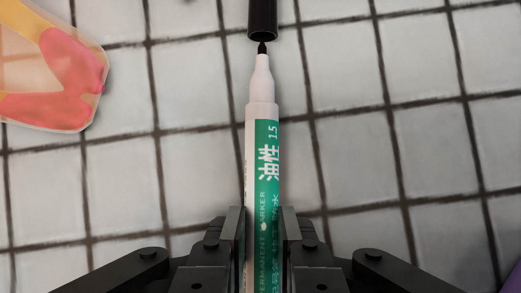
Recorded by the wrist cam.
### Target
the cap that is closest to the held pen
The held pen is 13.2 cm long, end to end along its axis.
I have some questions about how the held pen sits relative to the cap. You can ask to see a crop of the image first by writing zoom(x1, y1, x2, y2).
zoom(210, 0, 310, 100)
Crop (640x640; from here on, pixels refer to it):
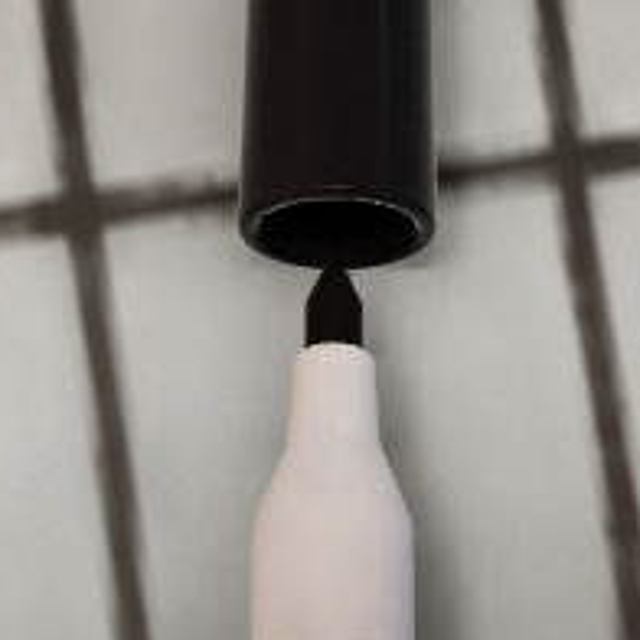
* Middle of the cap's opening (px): (337, 234)
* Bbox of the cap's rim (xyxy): [258, 201, 415, 264]
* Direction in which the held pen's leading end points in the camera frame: [0.00, -0.98, 0.17]
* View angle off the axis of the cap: 67.2°
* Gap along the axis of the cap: 3.8 mm
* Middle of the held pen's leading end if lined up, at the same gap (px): (336, 282)
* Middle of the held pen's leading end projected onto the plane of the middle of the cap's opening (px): (334, 219)
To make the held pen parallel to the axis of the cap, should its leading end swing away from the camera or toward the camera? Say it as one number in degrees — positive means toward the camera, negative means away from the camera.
4.3
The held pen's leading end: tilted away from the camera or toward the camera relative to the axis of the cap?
Away
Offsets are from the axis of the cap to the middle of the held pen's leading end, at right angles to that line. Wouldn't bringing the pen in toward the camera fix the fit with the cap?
No
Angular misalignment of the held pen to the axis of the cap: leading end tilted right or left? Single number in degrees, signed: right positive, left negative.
-0.5
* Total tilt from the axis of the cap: 4.3°
